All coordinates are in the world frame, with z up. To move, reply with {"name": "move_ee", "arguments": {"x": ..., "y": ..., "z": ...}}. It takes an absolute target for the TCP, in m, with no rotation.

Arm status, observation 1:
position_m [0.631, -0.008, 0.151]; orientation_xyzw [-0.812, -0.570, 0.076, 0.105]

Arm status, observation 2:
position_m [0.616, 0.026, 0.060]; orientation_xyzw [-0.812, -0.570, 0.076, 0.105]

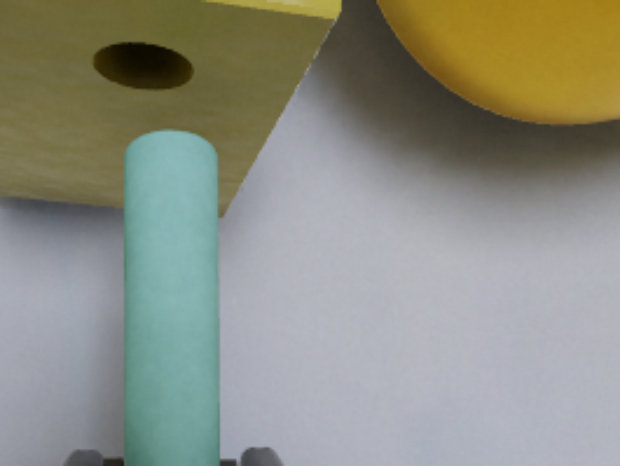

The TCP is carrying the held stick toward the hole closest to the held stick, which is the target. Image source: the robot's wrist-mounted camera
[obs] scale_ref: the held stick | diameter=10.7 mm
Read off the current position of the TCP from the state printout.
[0.616, 0.026, 0.060]
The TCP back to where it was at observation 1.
{"name": "move_ee", "arguments": {"x": 0.631, "y": -0.008, "z": 0.151}}
